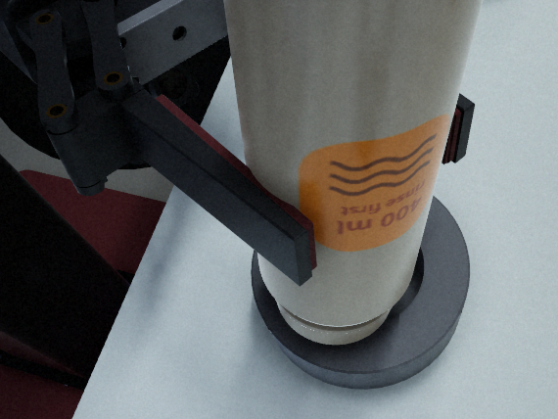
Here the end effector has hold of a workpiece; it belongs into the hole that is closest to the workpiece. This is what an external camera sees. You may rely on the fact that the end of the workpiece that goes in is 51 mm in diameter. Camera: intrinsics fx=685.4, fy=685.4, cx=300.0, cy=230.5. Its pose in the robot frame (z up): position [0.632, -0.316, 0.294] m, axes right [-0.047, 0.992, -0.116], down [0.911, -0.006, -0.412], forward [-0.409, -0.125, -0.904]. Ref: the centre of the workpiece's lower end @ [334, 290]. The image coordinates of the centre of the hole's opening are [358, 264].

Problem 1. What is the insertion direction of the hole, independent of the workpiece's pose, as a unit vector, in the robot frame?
[0.00, 0.00, -1.00]
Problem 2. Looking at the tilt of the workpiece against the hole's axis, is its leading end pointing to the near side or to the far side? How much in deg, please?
7° to the near side
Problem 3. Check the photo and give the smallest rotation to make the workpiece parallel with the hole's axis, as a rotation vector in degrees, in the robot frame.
[5, 8, 0]
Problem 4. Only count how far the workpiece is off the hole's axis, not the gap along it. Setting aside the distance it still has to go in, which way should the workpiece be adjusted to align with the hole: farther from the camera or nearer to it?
Farther
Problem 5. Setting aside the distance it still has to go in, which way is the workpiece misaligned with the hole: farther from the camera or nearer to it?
Nearer
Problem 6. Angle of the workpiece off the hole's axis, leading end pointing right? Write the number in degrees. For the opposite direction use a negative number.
-7
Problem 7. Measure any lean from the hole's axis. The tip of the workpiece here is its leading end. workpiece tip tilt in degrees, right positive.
-7
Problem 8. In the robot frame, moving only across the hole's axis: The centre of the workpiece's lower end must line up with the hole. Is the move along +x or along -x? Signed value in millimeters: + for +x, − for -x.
-13.0
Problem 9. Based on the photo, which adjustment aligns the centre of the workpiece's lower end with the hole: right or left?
Right
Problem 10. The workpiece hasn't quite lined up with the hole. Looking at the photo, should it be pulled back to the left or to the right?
It should be pulled back to the right.
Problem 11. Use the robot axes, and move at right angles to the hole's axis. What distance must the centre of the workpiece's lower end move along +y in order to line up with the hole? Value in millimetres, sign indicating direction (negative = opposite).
9.3
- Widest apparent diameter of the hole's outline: 130 px
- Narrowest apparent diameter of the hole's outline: 120 px
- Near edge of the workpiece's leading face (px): [343, 345]
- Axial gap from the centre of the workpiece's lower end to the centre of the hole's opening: 4.6 mm
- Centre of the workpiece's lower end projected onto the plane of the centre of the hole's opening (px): [335, 294]
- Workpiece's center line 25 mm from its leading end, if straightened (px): [329, 268]
